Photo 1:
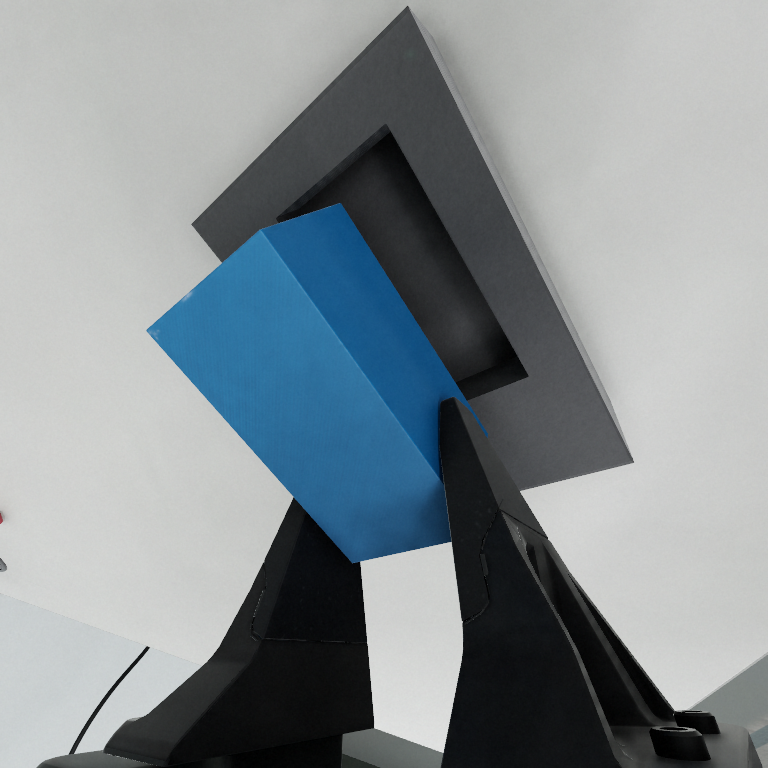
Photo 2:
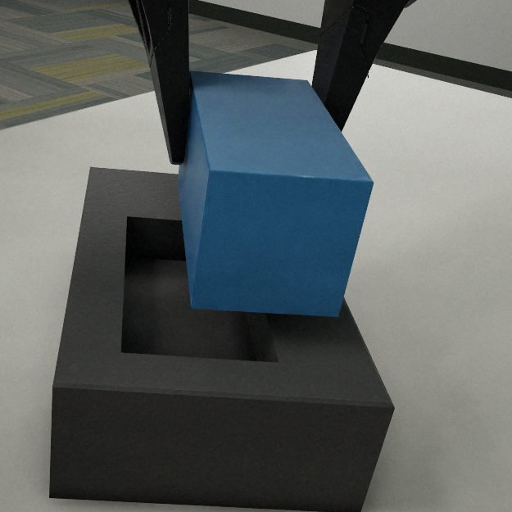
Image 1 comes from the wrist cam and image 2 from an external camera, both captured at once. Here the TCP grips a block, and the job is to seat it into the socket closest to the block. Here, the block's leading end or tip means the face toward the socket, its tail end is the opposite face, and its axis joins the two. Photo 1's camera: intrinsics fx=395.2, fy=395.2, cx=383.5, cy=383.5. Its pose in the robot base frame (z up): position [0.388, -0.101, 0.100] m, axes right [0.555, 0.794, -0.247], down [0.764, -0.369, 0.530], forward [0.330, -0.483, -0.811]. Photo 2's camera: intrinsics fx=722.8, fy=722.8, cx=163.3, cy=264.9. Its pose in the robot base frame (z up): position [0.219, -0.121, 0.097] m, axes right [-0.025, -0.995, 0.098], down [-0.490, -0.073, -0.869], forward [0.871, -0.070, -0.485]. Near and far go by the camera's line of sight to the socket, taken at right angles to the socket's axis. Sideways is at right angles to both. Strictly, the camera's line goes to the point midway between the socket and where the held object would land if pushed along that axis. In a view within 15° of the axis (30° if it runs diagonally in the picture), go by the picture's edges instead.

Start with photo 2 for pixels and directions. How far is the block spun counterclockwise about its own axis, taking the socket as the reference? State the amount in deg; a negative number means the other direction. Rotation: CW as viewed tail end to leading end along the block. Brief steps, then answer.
Across its leading end, its midline runs from (183, 235) to (308, 243)
Matched to the socket, that would run from (183, 234) to (308, 243)
So it's rolled about 0°
So: 0
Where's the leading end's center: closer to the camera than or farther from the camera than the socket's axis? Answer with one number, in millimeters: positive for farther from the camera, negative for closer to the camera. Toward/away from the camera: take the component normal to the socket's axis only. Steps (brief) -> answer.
Photo 2: leading end at (246, 239), socket at (191, 278)
Photo 1: leading end at (368, 358), socket at (405, 299)
Let g be the gap along the axis, d the offset away from photo 2's camera, and s the offset to the right in photo 2
s ≈ 15.1 mm
In photo 2 it looks 14.5 mm out along the axis: 0.87 g + 0.5 d - 0.02 s = 14.5
In photo 1 it looks -1.1 mm across the axis (right is positive): 0.79 d - 0.62 s = -1.1
Solving: g = 11.0 mm, d = 10.5 mm
So: 10.5
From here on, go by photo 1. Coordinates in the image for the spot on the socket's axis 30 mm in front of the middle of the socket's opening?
(381, 343)
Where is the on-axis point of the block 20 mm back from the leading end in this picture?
(346, 391)
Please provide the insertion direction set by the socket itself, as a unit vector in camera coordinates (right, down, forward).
[0.25, -0.53, 0.81]
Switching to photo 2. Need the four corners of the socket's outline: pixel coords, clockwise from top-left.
(127, 216), (241, 225), (278, 362), (120, 352)
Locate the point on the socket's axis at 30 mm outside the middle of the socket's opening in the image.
(203, 189)
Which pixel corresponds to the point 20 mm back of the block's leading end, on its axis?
(256, 181)
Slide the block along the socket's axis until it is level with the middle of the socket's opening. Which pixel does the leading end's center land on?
(241, 269)
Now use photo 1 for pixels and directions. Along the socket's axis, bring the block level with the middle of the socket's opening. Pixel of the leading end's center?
(377, 342)
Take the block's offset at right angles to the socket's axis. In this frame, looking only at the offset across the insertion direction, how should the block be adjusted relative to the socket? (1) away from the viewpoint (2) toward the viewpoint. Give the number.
2
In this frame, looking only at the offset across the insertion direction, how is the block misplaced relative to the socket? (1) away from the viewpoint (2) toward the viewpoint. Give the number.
1
